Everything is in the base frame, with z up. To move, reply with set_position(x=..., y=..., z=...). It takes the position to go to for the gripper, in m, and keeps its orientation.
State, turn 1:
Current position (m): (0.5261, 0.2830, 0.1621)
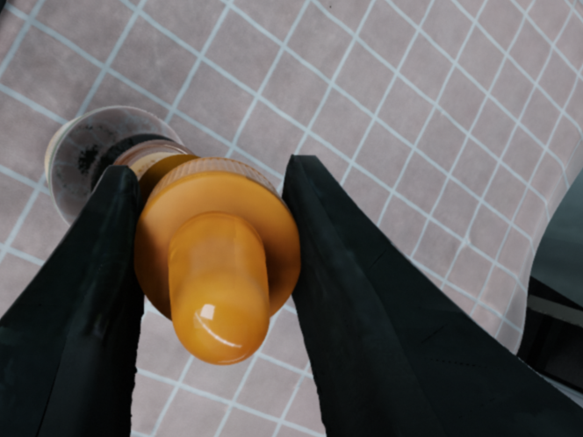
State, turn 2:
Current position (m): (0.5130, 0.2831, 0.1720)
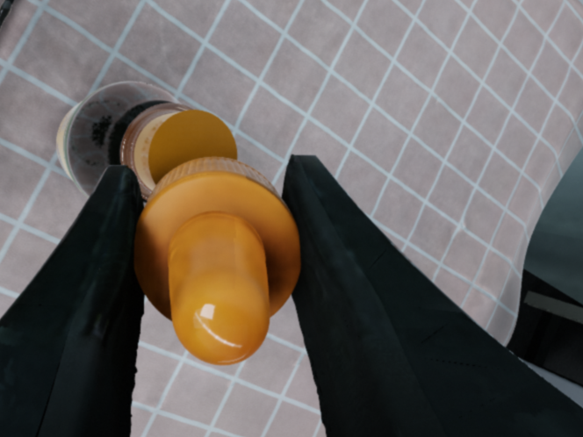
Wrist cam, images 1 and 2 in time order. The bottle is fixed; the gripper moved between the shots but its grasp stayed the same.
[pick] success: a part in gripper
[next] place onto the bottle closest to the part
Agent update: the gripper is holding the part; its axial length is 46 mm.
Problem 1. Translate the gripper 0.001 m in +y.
set_position(x=0.5130, y=0.2841, z=0.1720)
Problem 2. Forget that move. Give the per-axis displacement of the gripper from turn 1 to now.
(-0.0131, 0.0001, 0.0099)
